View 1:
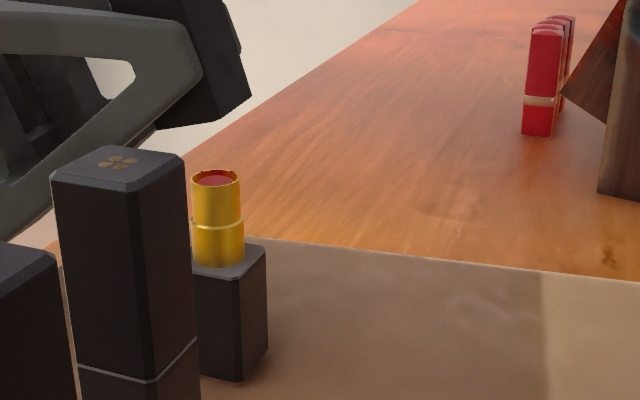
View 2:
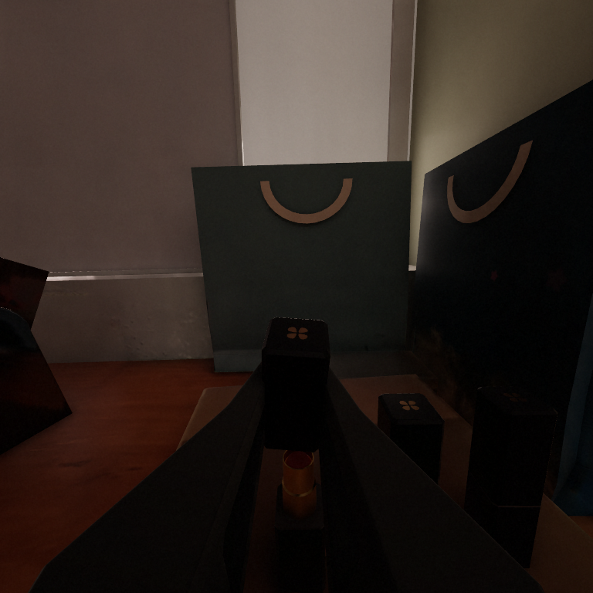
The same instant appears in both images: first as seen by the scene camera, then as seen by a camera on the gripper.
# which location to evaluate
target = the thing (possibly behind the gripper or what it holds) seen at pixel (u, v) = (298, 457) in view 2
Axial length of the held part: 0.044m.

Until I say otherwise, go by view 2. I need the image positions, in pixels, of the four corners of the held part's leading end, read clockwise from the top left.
(269, 402), (317, 406), (318, 452), (261, 448)
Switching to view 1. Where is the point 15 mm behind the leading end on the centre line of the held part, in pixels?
(185, 57)
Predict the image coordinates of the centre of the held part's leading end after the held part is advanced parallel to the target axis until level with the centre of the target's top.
(207, 173)
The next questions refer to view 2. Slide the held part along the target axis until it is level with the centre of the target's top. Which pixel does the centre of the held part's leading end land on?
(293, 463)
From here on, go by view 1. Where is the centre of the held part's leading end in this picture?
(204, 112)
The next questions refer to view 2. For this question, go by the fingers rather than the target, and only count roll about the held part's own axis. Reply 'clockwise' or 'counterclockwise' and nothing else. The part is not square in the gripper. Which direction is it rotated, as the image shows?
clockwise
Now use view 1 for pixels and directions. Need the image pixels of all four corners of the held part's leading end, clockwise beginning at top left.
(151, 131), (192, 104), (255, 94), (217, 121)
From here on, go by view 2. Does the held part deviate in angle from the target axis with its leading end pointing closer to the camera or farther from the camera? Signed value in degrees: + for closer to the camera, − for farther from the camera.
-15
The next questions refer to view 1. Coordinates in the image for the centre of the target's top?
(214, 177)
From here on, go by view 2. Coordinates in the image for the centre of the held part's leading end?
(292, 425)
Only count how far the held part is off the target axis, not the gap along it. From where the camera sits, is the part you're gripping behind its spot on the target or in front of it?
In front
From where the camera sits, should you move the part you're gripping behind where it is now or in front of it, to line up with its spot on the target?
Behind
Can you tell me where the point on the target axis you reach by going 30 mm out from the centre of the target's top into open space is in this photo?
(296, 391)
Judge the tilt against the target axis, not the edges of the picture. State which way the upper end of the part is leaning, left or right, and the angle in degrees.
Right, 4 degrees
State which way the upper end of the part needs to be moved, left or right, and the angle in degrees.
Left, 4 degrees
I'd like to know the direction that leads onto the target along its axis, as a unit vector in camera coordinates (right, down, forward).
[0.03, 0.98, 0.20]
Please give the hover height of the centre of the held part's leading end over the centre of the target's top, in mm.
17.3
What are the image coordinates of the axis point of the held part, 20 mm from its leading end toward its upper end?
(294, 387)
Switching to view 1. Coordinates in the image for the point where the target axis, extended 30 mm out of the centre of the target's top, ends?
(208, 67)
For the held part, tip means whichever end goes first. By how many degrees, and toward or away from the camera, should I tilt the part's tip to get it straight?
4 degrees, away from the camera.
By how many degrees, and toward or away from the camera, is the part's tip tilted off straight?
4 degrees, toward the camera.
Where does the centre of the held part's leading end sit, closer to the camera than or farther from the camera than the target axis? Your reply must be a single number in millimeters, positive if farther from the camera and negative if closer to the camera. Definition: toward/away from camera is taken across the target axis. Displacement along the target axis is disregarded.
3.2
